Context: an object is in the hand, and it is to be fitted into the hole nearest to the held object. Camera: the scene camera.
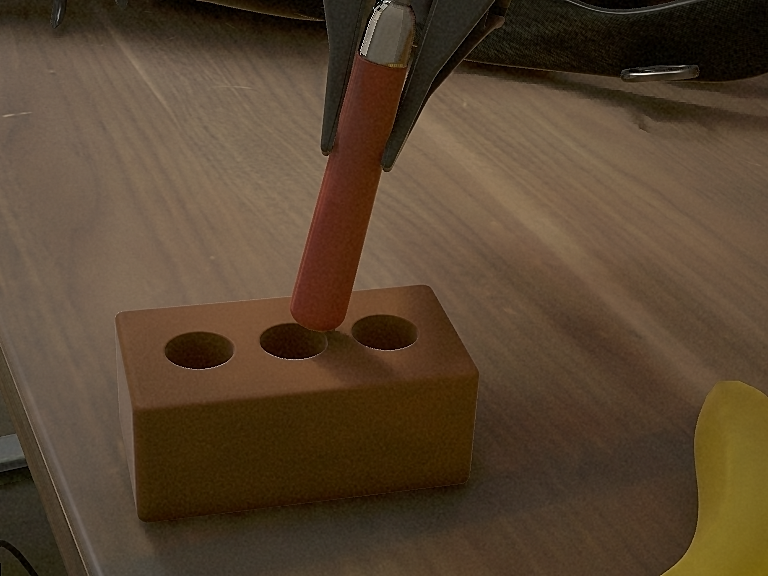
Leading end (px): [313, 324]
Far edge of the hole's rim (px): [294, 323]
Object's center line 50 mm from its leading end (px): [351, 177]
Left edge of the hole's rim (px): [259, 339]
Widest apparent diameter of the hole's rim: 67 px
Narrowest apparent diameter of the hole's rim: 36 px
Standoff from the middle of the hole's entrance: 0.0034 m
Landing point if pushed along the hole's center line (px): [313, 334]
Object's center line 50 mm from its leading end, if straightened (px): [320, 172]
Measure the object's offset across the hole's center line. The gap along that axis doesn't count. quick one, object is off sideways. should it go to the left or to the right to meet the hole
to the left
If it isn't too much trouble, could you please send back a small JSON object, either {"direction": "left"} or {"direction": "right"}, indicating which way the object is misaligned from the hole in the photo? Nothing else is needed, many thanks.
{"direction": "right"}
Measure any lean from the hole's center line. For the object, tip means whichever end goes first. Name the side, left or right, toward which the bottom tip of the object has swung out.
left
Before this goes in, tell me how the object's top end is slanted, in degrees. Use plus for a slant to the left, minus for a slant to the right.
-10°
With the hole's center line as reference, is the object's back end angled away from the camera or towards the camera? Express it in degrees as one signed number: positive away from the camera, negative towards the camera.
-1
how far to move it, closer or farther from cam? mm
closer, 4.2 mm
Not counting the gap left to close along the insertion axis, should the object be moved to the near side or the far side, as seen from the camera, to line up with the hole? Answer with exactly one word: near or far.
near
